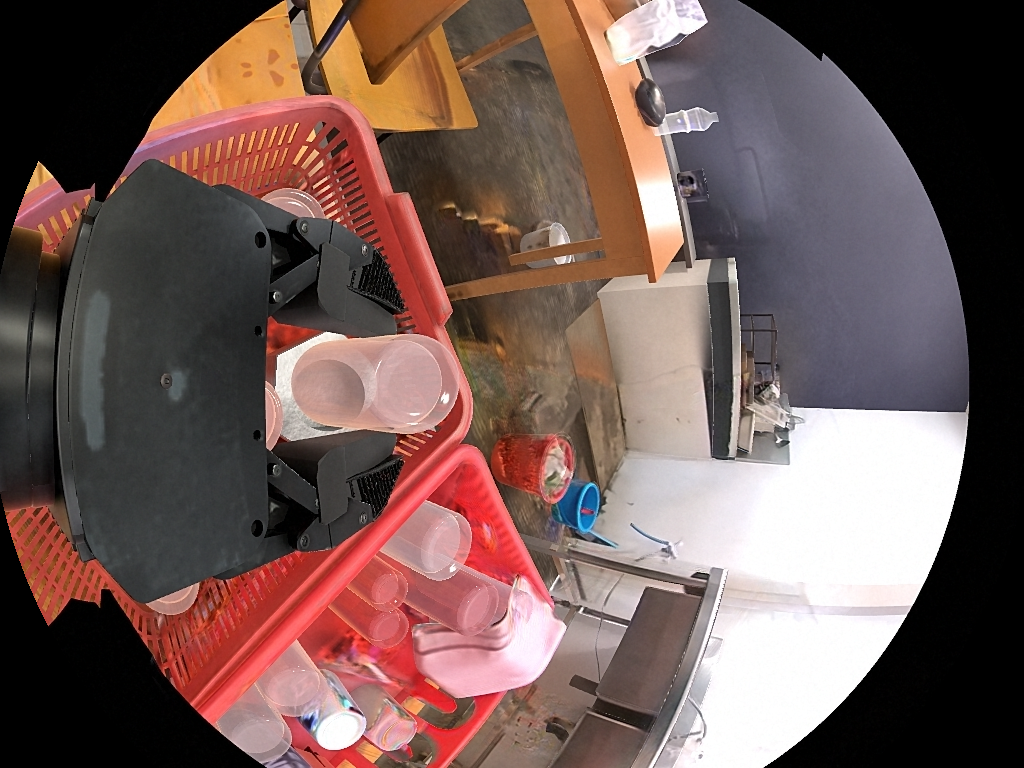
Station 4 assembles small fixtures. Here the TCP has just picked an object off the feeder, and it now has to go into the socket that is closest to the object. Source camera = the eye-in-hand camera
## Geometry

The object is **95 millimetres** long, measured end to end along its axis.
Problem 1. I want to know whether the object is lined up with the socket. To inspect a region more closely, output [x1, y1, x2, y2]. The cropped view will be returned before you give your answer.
[240, 290, 500, 550]
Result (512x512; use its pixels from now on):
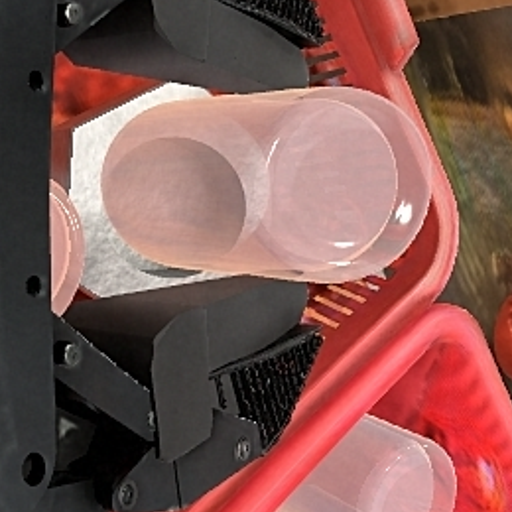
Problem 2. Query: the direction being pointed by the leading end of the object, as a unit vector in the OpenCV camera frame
[-0.79, -0.02, 0.62]
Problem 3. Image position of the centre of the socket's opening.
(176, 207)
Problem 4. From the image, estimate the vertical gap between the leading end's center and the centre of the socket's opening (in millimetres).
52.6
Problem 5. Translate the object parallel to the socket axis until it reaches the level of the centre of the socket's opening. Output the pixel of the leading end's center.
(135, 180)
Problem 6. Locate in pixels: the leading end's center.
(190, 183)
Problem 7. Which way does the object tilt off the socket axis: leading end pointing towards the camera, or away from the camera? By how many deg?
2° away
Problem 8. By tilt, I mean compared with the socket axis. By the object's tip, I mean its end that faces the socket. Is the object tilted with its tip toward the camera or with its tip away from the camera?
It's tilted 2° with its tip away from the camera.
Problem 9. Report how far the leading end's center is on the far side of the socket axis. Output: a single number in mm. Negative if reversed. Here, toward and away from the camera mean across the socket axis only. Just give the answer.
-20.1
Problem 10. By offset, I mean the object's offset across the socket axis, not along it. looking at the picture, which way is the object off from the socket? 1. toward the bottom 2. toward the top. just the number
2
